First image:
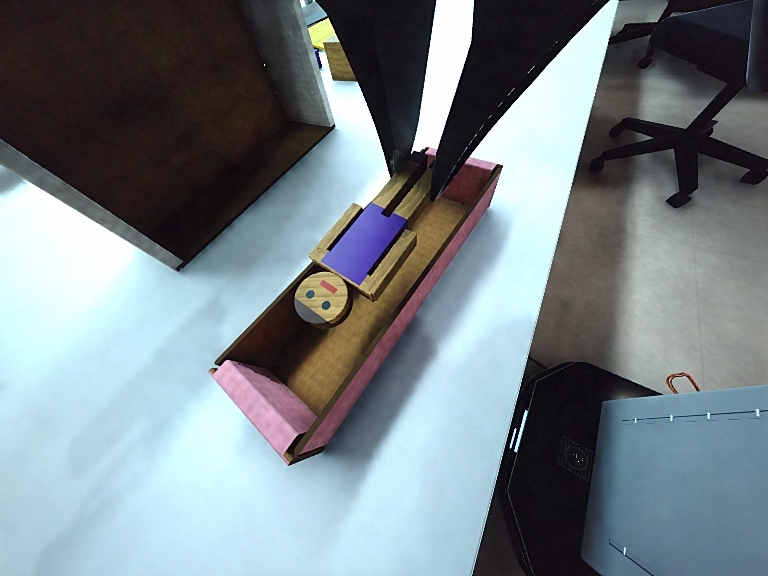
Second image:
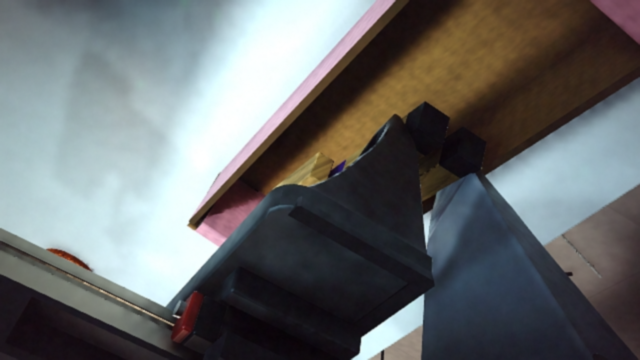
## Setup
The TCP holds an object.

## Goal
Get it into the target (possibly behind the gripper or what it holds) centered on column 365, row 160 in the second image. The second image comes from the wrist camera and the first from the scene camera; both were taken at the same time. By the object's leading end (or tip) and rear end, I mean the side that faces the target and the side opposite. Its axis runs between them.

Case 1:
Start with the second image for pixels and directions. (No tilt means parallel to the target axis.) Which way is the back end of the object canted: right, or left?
It's canted right.
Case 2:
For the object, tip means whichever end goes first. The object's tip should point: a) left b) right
b
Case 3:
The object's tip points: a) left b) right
a
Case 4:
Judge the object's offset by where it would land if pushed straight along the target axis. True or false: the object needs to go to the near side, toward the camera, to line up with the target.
True
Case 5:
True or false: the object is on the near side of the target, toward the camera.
False
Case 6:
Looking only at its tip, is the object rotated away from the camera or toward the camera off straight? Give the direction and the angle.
Toward the camera, 8°
